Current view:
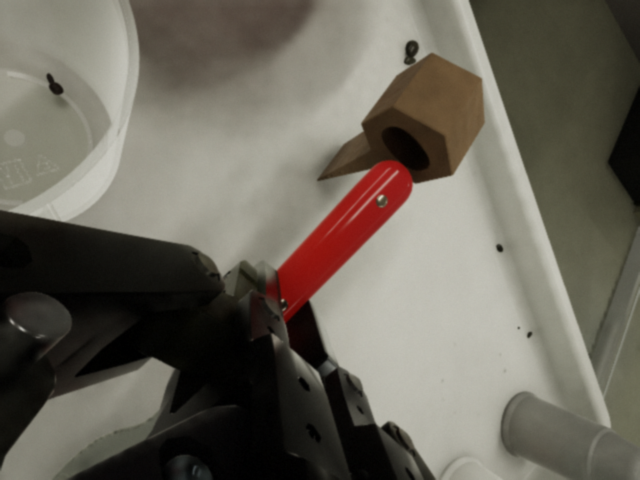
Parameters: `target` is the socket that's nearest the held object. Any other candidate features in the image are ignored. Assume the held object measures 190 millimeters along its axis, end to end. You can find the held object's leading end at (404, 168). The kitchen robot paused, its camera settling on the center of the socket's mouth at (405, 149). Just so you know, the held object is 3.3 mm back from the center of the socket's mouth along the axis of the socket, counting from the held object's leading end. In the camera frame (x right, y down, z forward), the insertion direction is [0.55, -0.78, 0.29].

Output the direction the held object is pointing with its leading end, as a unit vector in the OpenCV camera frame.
[0.69, -0.71, 0.12]
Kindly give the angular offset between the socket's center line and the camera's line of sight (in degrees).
55 degrees
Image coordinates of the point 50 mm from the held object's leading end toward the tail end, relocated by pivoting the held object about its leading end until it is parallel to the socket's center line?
(330, 280)
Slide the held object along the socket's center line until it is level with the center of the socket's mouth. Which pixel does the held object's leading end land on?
(409, 161)
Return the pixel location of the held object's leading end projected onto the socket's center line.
(400, 156)
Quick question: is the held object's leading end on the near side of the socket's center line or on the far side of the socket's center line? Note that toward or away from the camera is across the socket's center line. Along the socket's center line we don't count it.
far side
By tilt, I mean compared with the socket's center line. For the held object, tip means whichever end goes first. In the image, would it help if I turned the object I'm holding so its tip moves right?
No
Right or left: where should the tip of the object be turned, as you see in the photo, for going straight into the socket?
left
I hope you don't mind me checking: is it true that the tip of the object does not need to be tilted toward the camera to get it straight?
Yes
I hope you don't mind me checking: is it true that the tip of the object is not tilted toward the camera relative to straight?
No
